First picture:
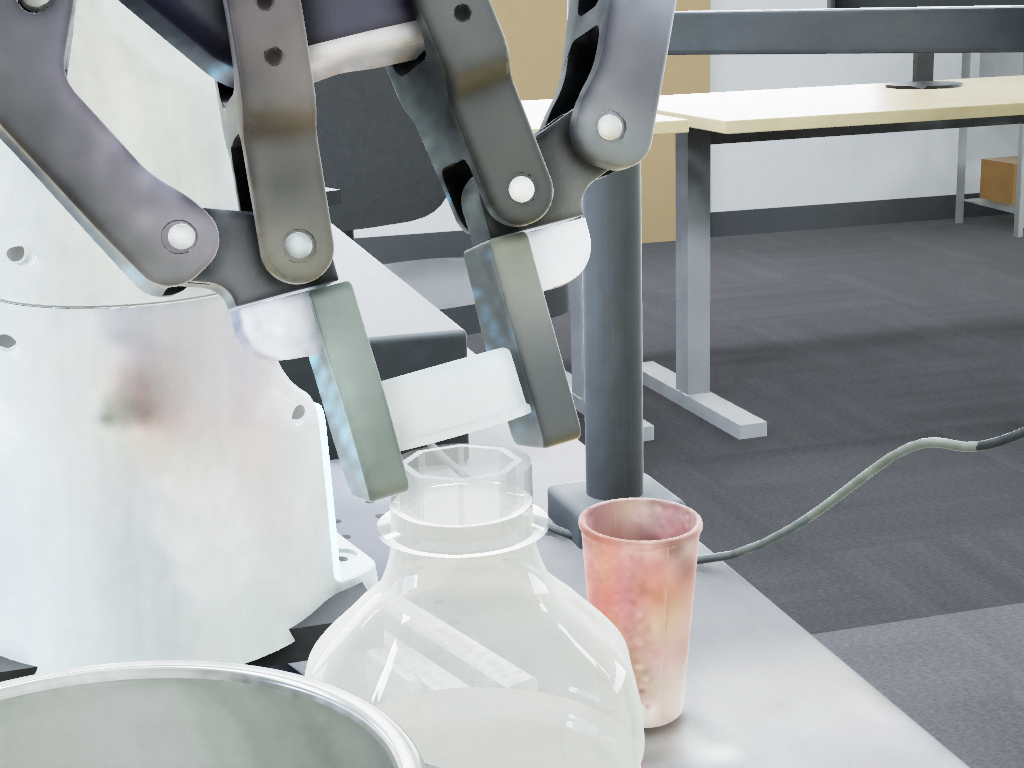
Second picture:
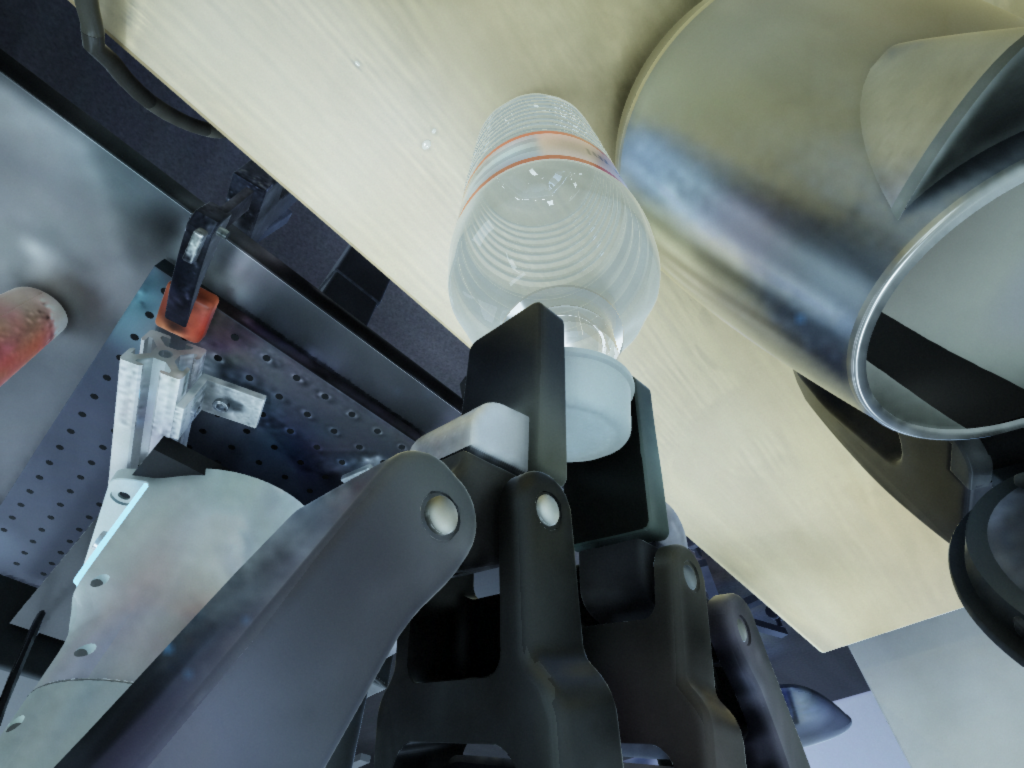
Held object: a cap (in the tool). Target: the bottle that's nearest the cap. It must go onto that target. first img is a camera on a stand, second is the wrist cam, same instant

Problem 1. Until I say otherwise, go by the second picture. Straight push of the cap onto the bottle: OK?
Not yet. Swing the cap's back end 7.9° to the right and 17.3° toward the viewer, pivoting on its leading end. Then guide it straight on.
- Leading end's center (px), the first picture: [455, 432]
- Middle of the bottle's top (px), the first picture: [460, 461]
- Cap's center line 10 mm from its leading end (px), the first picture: [439, 378]
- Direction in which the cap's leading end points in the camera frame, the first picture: [0.27, 0.96, 0.03]
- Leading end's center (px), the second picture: [567, 387]
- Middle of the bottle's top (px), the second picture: [564, 370]
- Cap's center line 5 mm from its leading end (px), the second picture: [566, 406]
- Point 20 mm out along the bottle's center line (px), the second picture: [573, 429]
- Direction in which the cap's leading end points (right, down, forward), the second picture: [0.08, -0.82, 0.56]
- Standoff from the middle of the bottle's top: 5 mm
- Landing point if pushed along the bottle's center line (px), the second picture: [565, 373]
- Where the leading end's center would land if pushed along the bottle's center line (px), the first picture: [456, 461]
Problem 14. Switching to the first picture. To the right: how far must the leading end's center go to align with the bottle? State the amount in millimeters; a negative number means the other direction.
1
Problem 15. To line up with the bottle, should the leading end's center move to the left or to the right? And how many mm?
1 mm right
